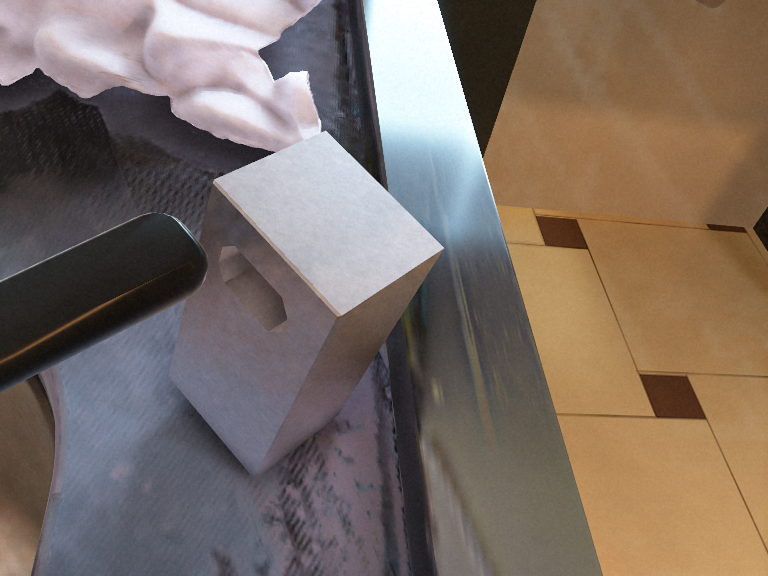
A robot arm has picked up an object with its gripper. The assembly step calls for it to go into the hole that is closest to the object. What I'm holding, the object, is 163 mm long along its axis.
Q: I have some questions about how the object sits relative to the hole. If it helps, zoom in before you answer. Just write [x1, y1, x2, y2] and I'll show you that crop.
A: [0, 50, 380, 430]
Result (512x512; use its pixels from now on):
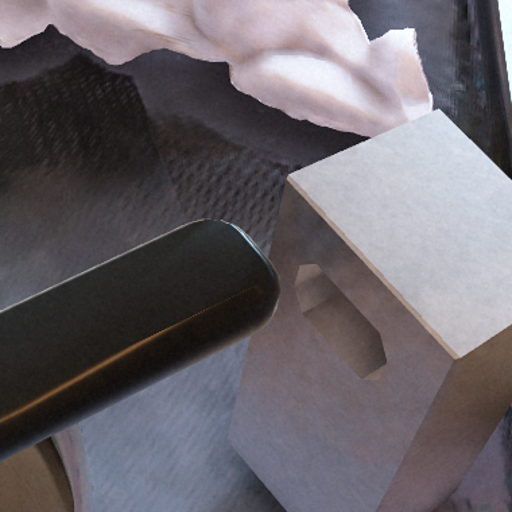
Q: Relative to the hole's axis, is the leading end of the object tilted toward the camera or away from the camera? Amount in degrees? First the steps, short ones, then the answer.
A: Leading end at (258, 258)
30 mm back along its center line: (59, 354)
If it were straight, that would be at (61, 355)
The difference has a component of 1.9 px away from the camera
At about 2.36 px/mm, that's 1.9 / 2.36 = 0.8 mm
Its back end leans asin(0.8 / 30) = 2° that way, so its leading end points toward the camera
So: 2 degrees toward
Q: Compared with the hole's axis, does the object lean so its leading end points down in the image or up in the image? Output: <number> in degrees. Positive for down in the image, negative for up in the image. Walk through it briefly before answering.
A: Leading end at (258, 258)
30 mm back along its center line: (59, 354)
If it were straight, that would be at (61, 355)
The difference has a component of 1.7 px up in the image
At about 8.15 px/mm, that's 1.7 / 8.15 = 0.2 mm
Its back end leans asin(0.2 / 30) = 0° that way
So: 0
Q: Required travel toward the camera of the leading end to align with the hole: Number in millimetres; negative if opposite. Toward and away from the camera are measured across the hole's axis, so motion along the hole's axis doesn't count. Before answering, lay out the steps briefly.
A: Leading end at (258, 258), hole at (339, 322)
Gap along the axis ≈ 3.9 mm
Pushed straight in, it lands at (281, 247)
Its miss has a component of 14.4 px away from the camera
Scale that way ≈ 3.38 px/mm
Offset = 14.4 / 3.38 = 4.3 mm
So: 4.3
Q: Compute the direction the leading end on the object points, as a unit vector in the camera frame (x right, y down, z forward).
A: [0.68, -0.44, 0.59]
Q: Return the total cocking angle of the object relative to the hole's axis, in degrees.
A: 2
